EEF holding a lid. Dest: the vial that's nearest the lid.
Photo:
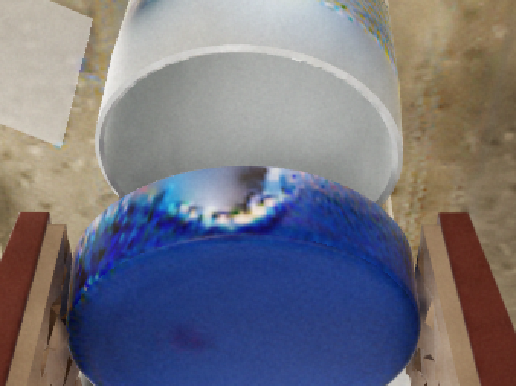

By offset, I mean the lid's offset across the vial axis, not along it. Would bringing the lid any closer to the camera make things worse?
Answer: No

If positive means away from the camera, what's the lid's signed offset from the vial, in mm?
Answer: +9.7 mm

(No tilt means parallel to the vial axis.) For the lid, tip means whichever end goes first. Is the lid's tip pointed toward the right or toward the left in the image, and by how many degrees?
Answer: Toward the left, 4.6°

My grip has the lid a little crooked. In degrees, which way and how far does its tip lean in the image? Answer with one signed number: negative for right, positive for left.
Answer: 4.6°

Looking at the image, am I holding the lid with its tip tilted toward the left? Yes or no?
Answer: Yes
